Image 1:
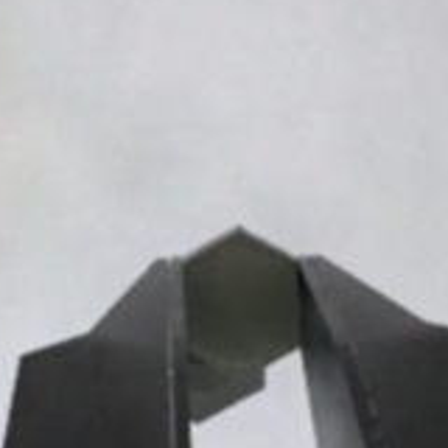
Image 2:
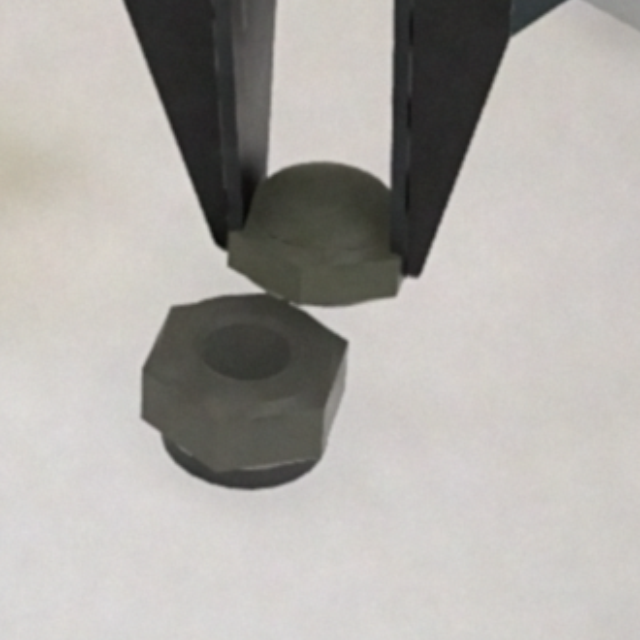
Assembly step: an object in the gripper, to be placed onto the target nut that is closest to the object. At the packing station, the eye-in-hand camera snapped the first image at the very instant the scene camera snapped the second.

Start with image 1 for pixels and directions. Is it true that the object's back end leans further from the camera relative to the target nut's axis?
No
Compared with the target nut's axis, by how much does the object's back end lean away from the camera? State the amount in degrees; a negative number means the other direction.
-7
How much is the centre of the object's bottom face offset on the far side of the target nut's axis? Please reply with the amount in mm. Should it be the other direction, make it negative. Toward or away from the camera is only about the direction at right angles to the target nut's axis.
-6.6
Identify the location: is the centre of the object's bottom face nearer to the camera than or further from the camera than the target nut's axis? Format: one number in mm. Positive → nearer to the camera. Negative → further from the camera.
6.6
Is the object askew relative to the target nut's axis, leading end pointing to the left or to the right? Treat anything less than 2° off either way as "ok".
ok
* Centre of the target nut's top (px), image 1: (198, 355)
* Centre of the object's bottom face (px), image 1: (238, 297)
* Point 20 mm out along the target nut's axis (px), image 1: (210, 438)
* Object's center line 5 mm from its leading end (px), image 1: (241, 308)
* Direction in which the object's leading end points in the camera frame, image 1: [0.05, -0.15, 0.99]
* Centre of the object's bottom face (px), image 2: (321, 267)
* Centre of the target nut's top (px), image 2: (247, 345)
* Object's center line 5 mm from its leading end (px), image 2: (325, 209)
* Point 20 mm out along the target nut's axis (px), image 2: (260, 124)
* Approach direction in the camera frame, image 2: [0.01, 0.83, 0.56]
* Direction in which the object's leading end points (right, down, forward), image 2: [-0.01, 0.89, 0.45]
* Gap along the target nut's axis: 3.0 mm
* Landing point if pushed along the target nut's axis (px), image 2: (318, 298)
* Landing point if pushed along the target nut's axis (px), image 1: (235, 287)
